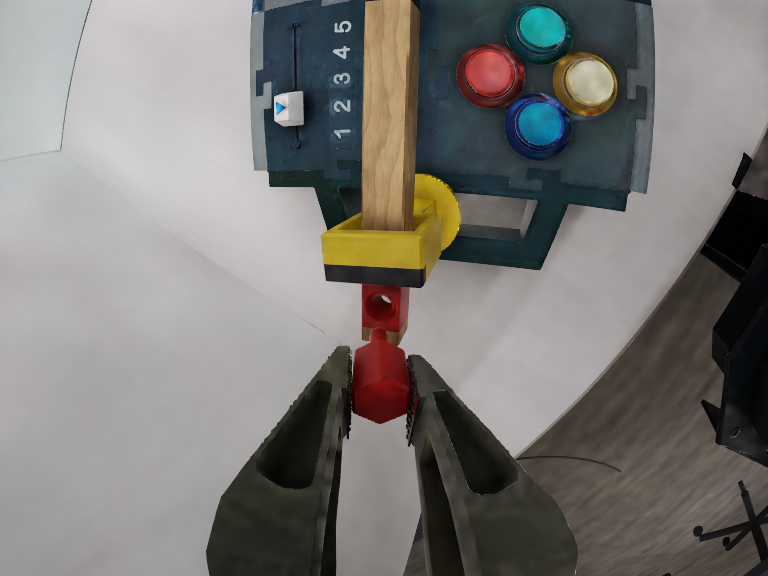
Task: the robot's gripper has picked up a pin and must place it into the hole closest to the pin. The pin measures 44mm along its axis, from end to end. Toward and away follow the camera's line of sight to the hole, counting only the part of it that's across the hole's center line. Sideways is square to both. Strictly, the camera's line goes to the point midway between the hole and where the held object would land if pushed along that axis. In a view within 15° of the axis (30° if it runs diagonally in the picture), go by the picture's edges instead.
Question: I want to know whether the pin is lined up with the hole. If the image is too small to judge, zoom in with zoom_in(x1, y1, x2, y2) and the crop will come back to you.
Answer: zoom_in(320, 280, 440, 400)
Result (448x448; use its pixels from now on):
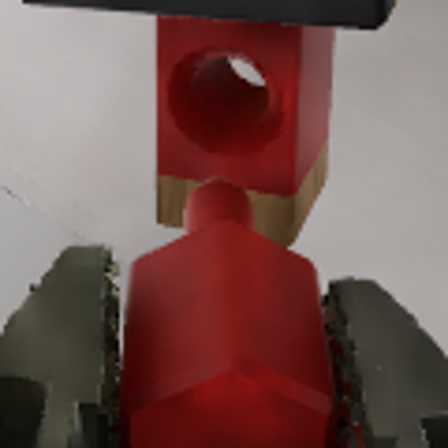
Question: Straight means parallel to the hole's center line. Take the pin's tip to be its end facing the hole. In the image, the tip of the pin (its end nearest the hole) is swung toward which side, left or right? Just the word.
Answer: left
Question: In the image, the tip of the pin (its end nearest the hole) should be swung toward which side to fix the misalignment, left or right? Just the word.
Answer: right
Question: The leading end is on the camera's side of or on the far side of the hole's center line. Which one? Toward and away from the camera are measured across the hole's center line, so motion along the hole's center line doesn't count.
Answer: far side
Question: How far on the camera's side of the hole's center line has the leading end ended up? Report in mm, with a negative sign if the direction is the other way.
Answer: -6.9
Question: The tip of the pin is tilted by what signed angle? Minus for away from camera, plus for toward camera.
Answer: -11°
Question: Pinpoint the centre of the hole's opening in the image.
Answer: (223, 102)
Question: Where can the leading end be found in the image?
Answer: (218, 187)
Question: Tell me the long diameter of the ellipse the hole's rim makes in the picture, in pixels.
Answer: 110 px
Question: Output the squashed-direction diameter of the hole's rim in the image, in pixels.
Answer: 93 px
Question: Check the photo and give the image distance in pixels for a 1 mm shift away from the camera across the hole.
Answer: 8.2
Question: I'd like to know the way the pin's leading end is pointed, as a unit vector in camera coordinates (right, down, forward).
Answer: [-0.03, -0.38, 0.92]
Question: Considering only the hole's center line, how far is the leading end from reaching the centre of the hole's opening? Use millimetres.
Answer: 3.4 mm
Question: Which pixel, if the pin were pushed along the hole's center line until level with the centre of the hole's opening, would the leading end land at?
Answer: (228, 172)
